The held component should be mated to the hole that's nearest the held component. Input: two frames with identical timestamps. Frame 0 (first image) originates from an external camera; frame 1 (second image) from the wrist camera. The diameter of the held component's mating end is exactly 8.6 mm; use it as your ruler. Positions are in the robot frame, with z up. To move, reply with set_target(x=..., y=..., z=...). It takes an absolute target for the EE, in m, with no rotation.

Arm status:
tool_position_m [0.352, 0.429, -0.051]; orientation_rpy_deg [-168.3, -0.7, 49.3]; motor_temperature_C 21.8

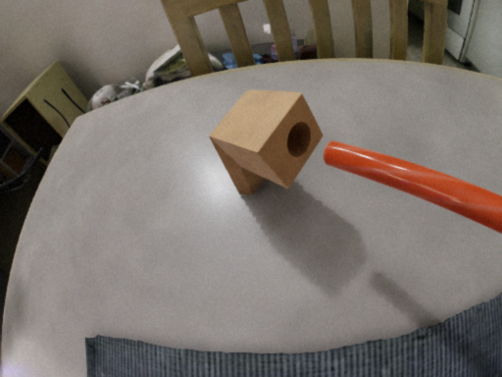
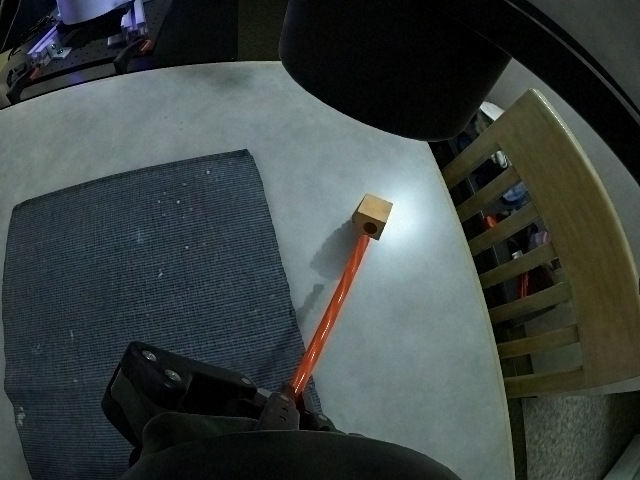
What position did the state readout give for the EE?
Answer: [0.352, 0.429, -0.051]
